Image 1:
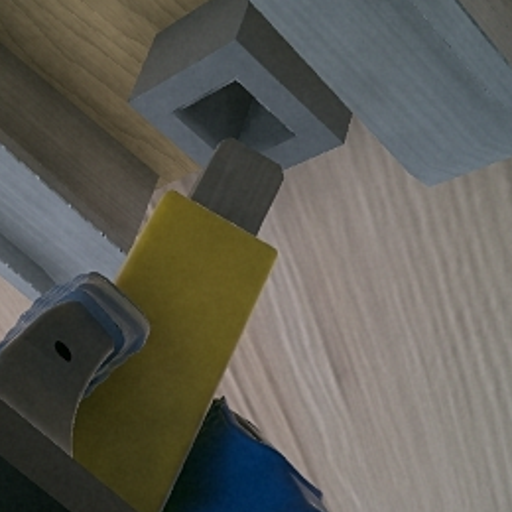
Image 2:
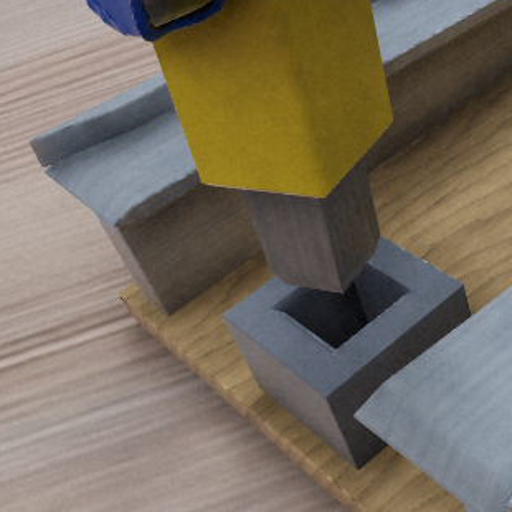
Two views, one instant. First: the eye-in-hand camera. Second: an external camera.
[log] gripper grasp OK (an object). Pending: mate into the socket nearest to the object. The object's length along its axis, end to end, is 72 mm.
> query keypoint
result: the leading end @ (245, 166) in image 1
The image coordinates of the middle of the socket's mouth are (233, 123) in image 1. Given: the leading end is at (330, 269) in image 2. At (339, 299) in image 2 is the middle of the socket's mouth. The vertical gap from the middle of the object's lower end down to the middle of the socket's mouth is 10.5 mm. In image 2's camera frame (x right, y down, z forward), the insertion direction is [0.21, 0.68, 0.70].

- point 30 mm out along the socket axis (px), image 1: (185, 258)
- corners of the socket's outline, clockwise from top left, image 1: (174, 112), (234, 80), (292, 135), (232, 163)
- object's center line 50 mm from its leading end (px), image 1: (125, 403)
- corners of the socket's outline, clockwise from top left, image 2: (274, 307), (346, 253), (406, 290), (332, 349)
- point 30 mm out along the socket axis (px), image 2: (278, 140)
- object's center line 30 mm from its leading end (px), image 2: (277, 74)
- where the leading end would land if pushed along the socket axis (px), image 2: (349, 320)
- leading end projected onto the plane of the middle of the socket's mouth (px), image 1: (260, 120)

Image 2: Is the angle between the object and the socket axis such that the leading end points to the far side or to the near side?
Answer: near side

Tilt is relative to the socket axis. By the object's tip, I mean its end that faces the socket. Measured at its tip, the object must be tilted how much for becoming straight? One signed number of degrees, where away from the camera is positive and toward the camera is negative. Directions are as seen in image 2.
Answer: +5°

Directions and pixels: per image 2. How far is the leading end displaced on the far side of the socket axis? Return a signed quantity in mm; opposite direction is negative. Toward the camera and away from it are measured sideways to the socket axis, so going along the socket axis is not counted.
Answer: -5

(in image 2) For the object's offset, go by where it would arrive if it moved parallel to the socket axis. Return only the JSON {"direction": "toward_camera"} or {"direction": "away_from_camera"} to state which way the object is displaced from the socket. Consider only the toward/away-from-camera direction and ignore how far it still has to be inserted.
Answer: {"direction": "toward_camera"}

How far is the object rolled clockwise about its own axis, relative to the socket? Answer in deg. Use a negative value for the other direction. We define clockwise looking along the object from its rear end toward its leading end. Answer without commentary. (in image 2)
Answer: -24

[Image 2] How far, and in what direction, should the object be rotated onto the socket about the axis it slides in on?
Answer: 24 degrees clockwise

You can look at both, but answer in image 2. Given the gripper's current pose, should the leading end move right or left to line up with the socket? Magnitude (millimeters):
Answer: 0 mm

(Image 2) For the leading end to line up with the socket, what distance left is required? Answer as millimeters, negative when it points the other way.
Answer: 0

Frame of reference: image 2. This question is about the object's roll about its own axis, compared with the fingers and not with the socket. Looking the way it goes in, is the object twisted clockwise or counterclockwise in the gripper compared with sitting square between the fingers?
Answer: It's twisted counterclockwise in the gripper.

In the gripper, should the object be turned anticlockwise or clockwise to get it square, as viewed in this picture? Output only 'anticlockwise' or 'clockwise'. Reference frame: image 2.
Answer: clockwise

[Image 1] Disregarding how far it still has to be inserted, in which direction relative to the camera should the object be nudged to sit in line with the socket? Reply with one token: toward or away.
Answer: away

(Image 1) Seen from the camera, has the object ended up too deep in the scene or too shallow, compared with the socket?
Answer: Too shallow
